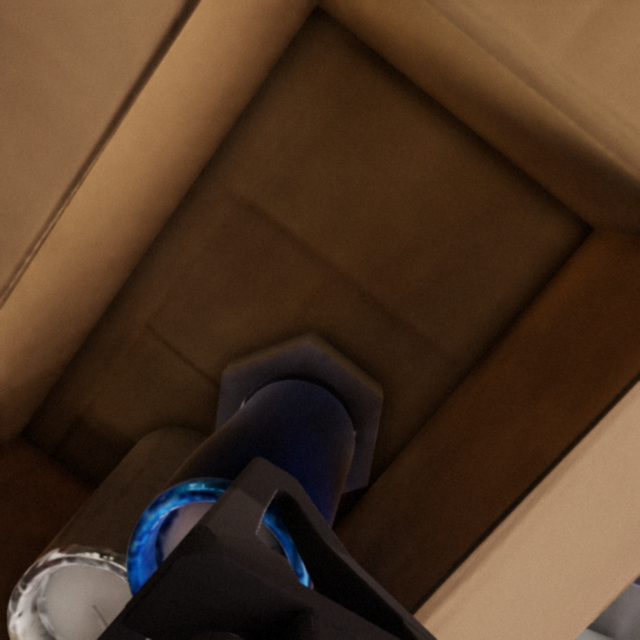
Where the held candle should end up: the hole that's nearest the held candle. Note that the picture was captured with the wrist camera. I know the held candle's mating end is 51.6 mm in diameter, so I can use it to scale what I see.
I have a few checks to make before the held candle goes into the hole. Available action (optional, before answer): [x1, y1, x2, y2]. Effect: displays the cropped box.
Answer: [190, 320, 390, 520]
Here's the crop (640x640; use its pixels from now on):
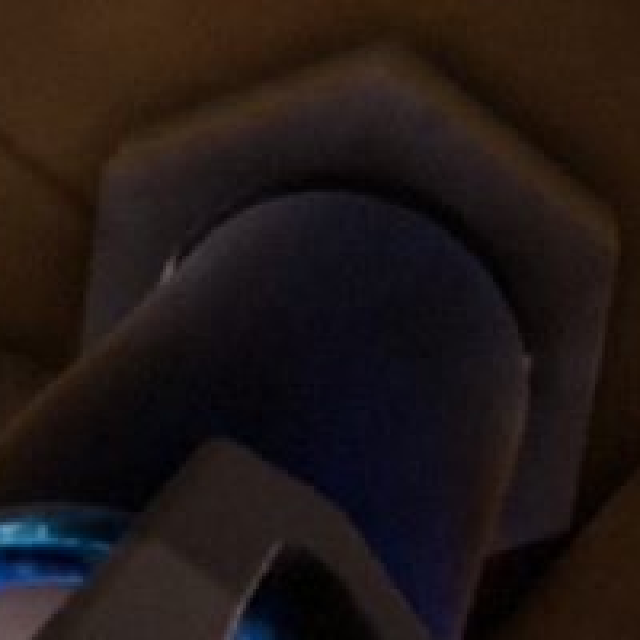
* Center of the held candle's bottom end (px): (340, 371)
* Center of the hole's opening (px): (337, 352)
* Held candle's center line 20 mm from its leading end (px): (308, 427)
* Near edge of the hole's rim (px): (387, 176)
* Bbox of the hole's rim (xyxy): [149, 170, 528, 528]
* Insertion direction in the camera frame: [0.07, -0.21, 0.98]
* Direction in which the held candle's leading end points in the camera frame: [0.16, -0.17, 0.97]
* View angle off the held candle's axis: 23°
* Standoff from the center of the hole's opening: 7.6 mm
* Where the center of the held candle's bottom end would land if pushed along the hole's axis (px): (346, 350)
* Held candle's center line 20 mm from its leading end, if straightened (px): (323, 433)
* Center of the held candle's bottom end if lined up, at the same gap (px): (331, 374)
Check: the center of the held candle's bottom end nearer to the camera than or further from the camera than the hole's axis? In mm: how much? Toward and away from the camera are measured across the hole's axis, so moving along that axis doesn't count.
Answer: Nearer, 0.7 mm
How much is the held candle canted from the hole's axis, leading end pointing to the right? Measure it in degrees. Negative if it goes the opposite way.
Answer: 6
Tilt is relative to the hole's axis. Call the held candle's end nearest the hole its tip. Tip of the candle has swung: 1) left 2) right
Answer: 2
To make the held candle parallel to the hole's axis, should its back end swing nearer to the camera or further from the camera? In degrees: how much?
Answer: Further, 1°
